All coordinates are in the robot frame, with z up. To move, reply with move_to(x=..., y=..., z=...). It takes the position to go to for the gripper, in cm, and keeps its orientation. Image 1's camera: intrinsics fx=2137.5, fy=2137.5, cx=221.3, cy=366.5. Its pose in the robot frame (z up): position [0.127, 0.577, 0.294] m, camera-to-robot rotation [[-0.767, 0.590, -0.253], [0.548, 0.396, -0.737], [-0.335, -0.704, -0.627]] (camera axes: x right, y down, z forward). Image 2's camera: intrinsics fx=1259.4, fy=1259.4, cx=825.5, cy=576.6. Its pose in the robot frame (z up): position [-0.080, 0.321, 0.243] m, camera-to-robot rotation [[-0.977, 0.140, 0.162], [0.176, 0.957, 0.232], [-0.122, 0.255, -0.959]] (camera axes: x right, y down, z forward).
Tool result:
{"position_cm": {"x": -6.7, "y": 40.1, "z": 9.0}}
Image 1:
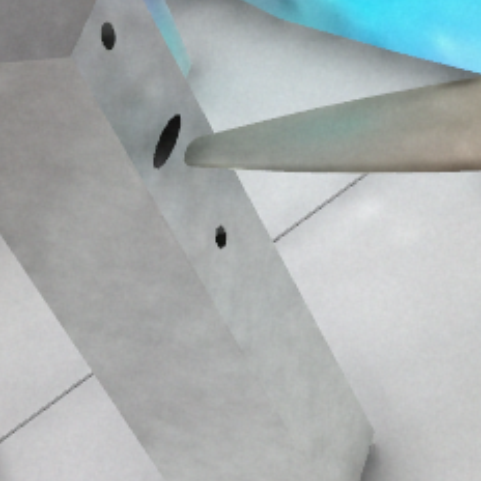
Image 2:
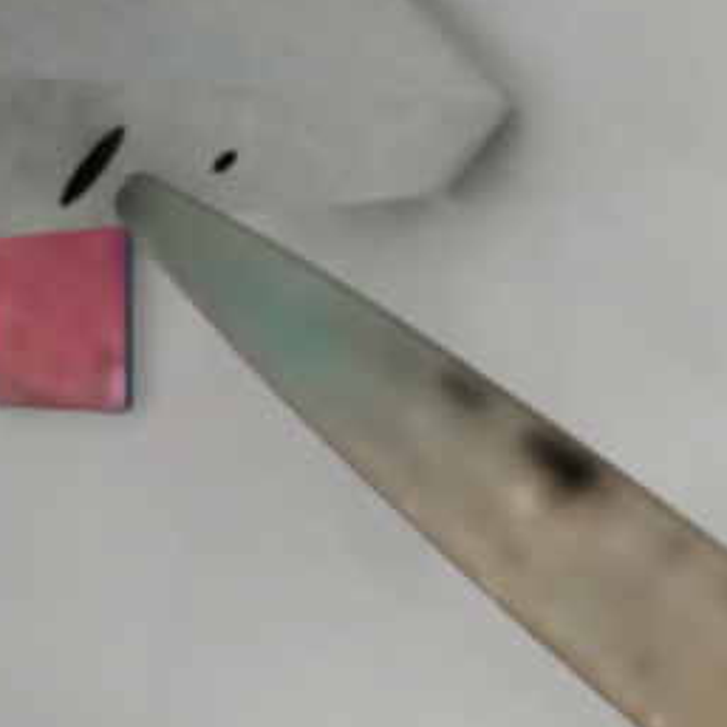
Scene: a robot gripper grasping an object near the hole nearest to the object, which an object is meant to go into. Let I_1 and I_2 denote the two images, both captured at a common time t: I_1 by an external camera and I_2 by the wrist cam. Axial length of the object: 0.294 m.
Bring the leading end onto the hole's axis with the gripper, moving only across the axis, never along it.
move_to(x=-6.7, y=40.1, z=9.2)
